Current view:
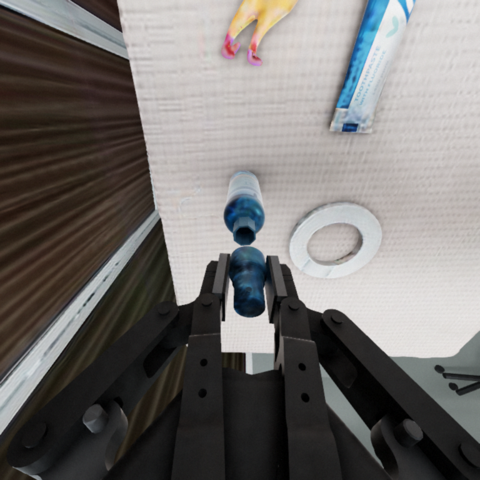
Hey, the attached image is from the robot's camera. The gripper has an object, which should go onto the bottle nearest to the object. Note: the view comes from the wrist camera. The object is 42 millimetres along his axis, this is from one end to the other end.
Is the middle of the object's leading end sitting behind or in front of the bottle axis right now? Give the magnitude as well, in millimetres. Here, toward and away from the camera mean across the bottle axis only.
5.2 mm behind
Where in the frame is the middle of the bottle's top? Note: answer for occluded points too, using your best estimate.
(244, 236)
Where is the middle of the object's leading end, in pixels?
(247, 259)
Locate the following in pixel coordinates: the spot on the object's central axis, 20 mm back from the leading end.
(247, 279)
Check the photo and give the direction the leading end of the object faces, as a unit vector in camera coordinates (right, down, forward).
[0.03, -0.54, 0.84]
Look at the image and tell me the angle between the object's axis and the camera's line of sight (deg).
37.9
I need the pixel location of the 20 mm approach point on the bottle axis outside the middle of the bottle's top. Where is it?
(244, 250)
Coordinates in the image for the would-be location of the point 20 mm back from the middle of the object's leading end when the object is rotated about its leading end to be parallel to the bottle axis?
(247, 278)
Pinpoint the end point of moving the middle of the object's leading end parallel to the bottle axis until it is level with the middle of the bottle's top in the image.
(247, 241)
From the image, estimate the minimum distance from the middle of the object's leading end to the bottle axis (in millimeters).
5.6
